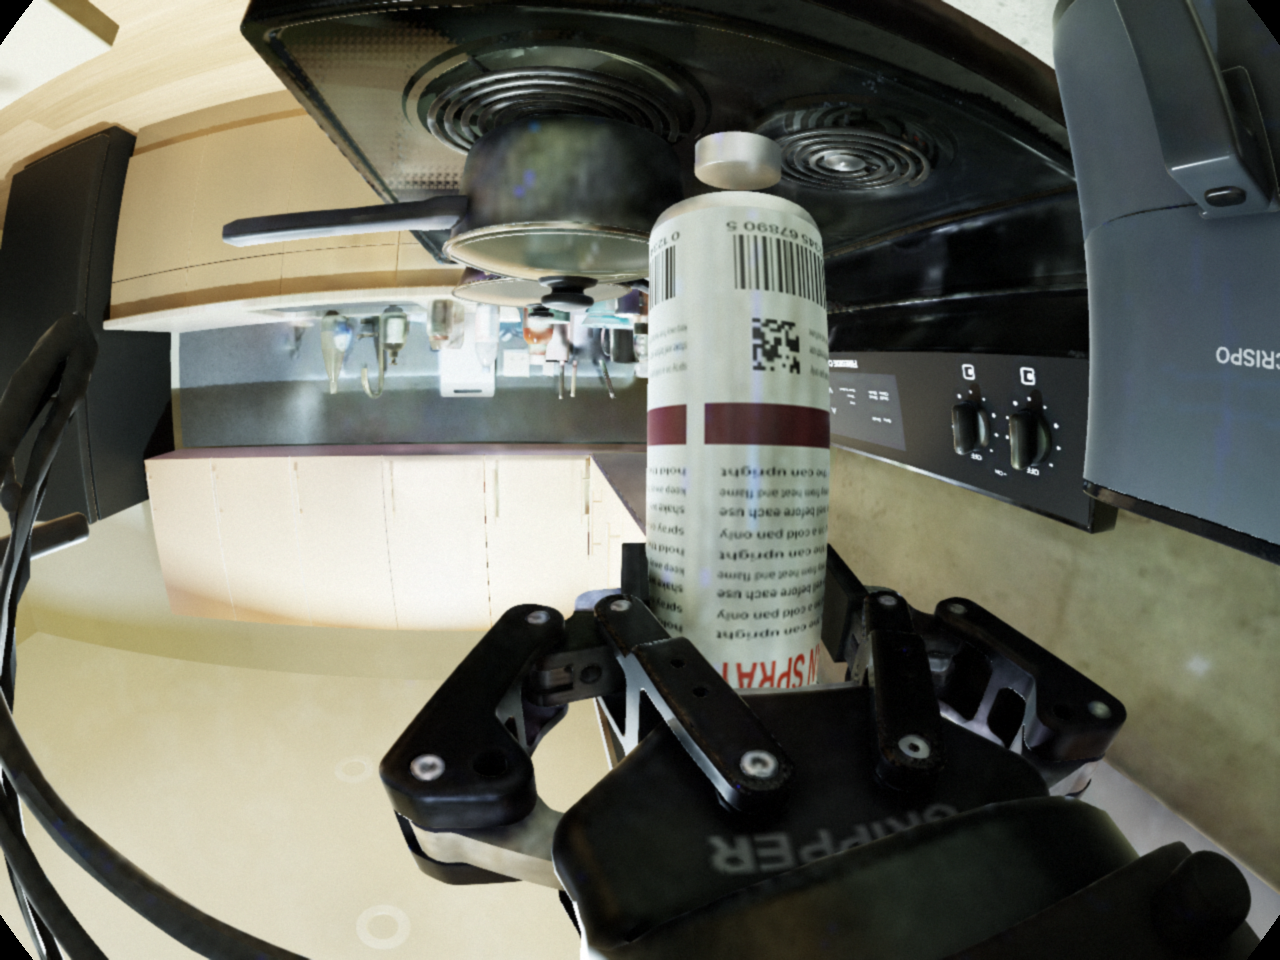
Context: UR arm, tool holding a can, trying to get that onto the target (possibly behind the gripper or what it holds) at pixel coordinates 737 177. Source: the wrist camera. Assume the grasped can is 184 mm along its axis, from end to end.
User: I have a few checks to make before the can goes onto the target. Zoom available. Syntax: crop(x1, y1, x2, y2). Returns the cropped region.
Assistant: crop(470, 20, 990, 540)
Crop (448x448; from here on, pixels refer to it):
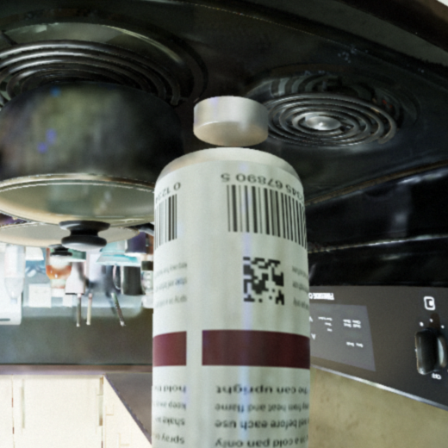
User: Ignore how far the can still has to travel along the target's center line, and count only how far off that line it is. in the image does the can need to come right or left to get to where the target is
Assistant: right
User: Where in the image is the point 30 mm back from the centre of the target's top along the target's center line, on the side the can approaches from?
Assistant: (229, 216)
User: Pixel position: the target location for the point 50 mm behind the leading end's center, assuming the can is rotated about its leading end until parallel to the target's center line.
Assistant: (223, 314)
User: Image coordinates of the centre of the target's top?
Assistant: (230, 135)
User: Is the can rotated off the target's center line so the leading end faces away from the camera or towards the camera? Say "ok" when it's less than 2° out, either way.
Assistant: away
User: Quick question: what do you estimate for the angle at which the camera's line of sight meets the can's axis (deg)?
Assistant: 64°
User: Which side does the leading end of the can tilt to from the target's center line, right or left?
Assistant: left
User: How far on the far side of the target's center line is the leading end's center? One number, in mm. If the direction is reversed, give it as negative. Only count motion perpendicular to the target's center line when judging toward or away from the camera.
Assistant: 8.4
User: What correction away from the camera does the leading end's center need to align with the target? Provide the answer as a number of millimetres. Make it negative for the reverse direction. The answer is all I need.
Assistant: -8.4
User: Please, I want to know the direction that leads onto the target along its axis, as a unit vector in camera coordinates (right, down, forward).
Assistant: [0.04, -0.98, -0.20]
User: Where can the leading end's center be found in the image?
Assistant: (228, 179)
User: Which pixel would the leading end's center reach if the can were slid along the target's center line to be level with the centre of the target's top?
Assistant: (228, 143)
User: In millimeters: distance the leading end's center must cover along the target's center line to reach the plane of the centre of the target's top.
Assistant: 14.2 mm
